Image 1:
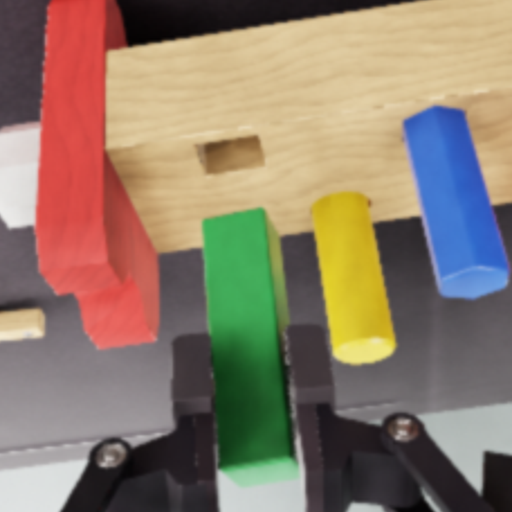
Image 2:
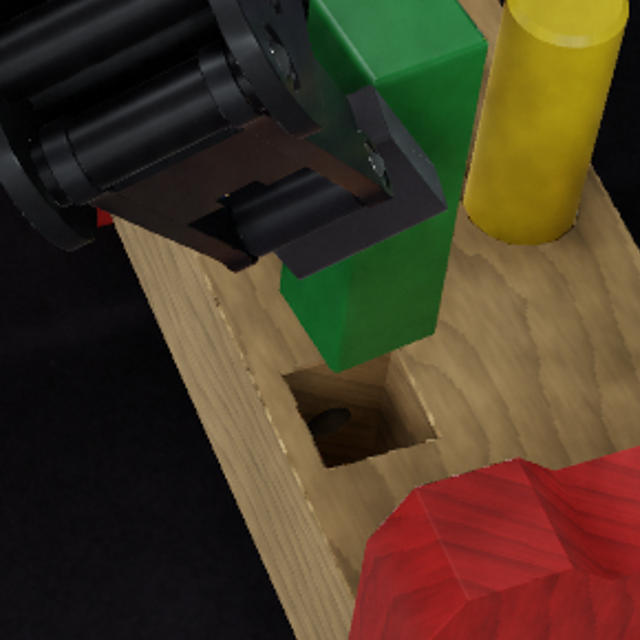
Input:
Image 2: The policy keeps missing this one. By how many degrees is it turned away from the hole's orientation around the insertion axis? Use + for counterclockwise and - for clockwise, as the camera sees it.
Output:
7.0°
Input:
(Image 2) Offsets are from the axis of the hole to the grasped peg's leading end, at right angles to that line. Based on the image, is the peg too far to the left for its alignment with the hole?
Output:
Yes
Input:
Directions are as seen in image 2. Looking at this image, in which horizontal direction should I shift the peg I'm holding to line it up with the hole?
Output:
To the right.
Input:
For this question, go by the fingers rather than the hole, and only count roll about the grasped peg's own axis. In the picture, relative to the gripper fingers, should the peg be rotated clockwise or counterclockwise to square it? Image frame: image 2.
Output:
It should be rotated clockwise.
